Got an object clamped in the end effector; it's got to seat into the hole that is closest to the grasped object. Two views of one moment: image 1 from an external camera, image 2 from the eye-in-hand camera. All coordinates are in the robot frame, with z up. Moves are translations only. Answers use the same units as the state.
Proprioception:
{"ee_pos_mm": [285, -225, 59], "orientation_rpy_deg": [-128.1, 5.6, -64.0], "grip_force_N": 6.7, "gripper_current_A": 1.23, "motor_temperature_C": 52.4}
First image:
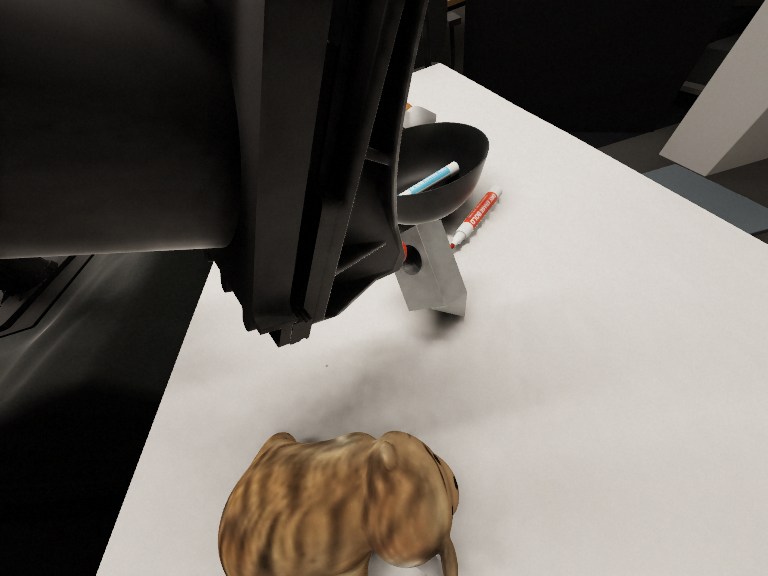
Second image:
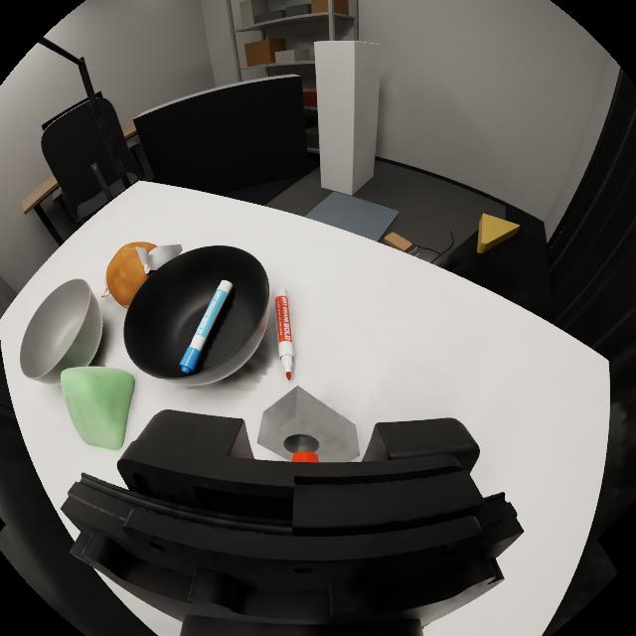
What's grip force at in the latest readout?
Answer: 6.7 N

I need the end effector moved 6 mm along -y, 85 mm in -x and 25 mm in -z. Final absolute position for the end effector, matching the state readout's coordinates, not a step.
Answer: [200, -231, 34]
